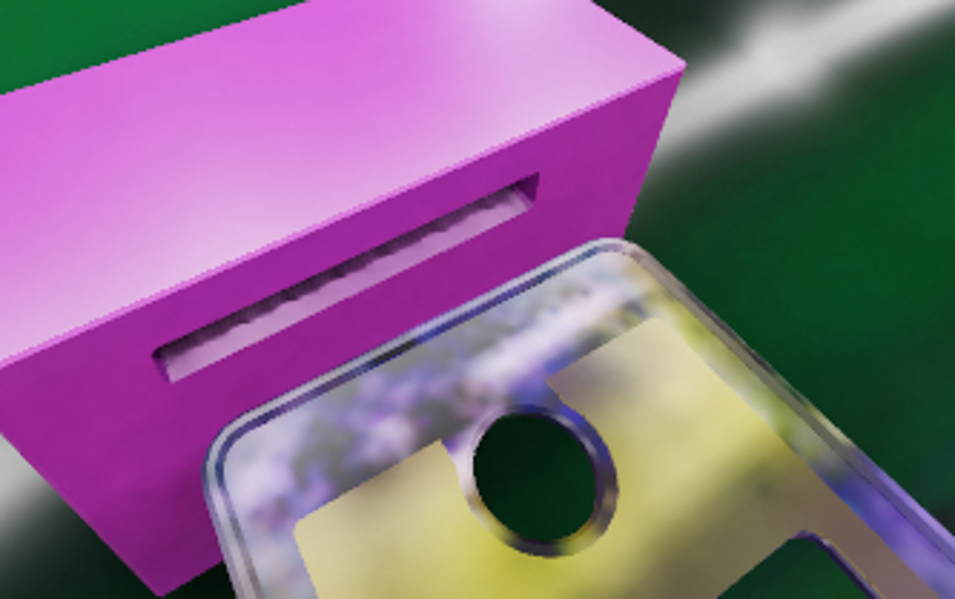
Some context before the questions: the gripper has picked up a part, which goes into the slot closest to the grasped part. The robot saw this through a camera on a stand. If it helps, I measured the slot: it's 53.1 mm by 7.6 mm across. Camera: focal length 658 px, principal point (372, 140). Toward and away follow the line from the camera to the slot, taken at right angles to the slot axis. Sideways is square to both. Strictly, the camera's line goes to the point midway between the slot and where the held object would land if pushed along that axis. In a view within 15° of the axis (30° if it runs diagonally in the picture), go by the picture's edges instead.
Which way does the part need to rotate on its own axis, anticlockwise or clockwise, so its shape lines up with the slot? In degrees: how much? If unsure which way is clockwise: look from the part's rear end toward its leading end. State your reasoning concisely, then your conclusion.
Across its leading end, its midline runs from (207, 445) to (605, 244)
Matched to the slot, that would run from (208, 447) to (606, 242)
So it's rolled about 1° clockwise
So: 1 deg anticlockwise

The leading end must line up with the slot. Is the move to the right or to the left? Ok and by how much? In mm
1.7 mm left

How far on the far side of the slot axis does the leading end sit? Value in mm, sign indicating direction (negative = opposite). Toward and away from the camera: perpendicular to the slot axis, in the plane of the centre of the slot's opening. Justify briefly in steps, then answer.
Leading end at (430, 332), slot at (368, 269)
Gap along the axis ≈ 13.5 mm
Pushed straight in, it lands at (368, 245)
Its miss has a component of 19.5 px nearer to the camera
Scale that way ≈ 4.47 px/mm
Offset = 19.5 / 4.47 = 4.4 mm
So: -4.4
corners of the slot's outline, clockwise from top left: (148, 351), (541, 170), (533, 207), (165, 385)
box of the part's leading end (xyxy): [200, 226, 611, 459]
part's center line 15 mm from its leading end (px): (518, 460)
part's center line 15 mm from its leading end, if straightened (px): (519, 460)
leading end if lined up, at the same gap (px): (427, 356)
